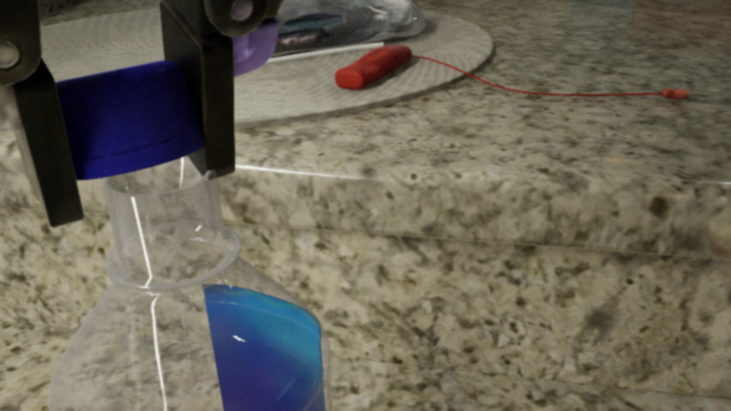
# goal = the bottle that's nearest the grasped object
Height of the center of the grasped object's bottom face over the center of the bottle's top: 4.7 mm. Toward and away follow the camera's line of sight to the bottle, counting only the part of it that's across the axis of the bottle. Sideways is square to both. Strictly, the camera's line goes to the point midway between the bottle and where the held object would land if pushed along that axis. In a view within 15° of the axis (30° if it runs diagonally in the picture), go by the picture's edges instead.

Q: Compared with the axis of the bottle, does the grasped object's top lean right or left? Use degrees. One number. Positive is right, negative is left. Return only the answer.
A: -5.0
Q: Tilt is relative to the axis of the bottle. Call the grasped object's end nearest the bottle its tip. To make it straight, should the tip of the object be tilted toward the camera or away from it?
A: The tip should be tilted 12.6° away from the camera.
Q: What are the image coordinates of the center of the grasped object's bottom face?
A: [138, 160]
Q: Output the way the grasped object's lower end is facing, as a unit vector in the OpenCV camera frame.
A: [0.19, 0.94, 0.28]
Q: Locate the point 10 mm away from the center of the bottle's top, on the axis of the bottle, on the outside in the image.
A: [151, 132]
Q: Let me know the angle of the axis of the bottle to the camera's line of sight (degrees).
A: 68.2°
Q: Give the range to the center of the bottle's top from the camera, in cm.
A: 15.6 cm
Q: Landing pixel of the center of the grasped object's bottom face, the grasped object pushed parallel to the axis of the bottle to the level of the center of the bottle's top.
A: [141, 179]
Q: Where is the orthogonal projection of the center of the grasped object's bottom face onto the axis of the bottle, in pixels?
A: [156, 155]
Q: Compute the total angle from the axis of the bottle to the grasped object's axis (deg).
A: 13.5°
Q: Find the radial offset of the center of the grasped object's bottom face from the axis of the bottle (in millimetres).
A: 4.4 mm
